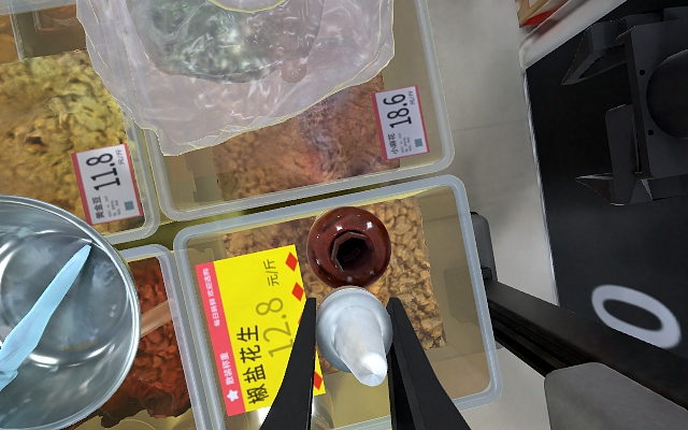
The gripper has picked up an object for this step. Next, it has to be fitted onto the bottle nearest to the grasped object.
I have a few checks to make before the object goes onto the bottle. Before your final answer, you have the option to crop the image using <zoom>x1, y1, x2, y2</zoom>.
<zoom>120, 100, 450, 430</zoom>
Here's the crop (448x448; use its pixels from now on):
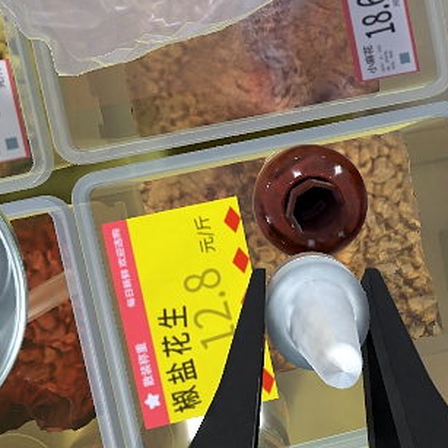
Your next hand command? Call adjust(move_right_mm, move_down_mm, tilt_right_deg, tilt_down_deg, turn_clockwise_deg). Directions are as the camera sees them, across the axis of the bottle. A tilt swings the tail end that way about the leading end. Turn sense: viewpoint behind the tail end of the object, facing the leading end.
adjust(5.8, -20.9, -1, 7, 0)
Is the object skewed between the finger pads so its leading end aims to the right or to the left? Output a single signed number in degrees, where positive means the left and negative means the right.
1
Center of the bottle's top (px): [318, 212]
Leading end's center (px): [310, 299]
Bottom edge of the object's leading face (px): [311, 348]
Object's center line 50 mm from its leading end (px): [336, 355]
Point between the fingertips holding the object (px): [314, 275]
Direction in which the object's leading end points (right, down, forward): [-0.08, 0.10, 0.99]
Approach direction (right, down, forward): [-0.07, -0.02, 1.00]
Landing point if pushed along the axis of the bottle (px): [302, 269]
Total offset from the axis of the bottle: 22 mm
